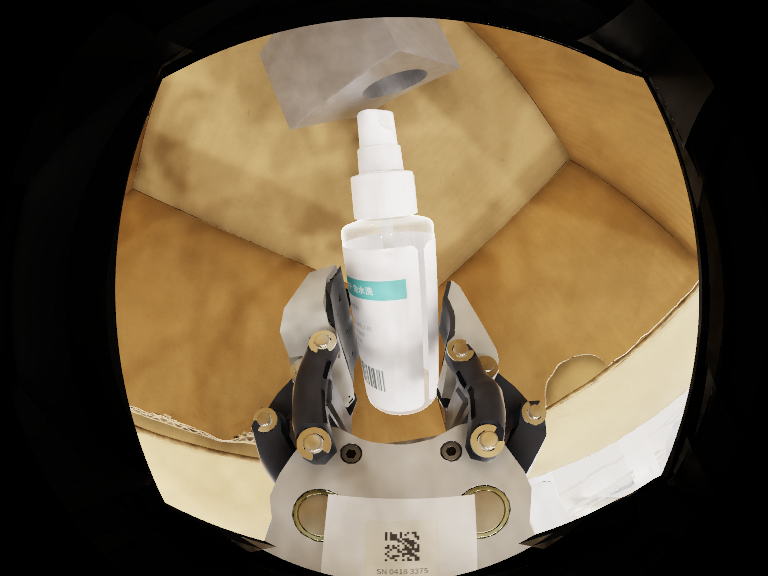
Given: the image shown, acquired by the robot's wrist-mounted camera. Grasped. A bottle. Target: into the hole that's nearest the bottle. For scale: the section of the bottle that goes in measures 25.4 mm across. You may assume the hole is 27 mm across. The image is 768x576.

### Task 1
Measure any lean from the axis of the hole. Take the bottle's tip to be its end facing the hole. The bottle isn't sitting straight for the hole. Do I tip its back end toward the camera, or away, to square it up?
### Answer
Away
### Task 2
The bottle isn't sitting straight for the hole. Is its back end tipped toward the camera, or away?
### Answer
Toward
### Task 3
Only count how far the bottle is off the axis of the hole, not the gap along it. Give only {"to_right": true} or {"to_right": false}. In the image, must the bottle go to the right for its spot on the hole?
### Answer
{"to_right": true}
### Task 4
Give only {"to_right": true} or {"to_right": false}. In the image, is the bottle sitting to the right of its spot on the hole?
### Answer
{"to_right": false}
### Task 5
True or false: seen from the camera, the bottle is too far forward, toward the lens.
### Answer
False
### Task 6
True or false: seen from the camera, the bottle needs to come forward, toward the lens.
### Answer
True
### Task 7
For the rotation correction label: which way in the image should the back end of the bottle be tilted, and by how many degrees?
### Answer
Right, 15°
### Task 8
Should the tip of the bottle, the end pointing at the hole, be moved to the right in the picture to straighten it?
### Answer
No
